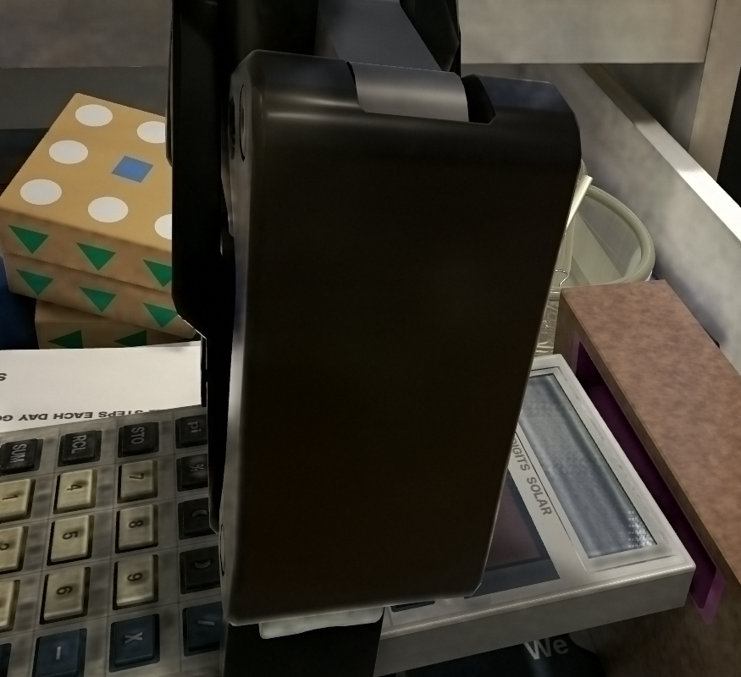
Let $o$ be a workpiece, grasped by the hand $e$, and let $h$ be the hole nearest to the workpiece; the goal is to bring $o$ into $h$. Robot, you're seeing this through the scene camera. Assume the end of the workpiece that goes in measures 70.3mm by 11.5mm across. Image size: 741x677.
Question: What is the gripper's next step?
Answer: Roll the workpiece 3° clockwise, as seen from its back end. Then slide it straight in.
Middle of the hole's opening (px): [634, 461]
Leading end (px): [617, 465]
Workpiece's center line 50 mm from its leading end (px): [372, 509]
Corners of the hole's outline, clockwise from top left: [579, 340], [716, 567], [703, 616], [573, 383]
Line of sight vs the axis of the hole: 68°
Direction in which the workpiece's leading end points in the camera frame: [0.95, -0.13, 0.30]
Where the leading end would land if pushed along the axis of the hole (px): [634, 462]
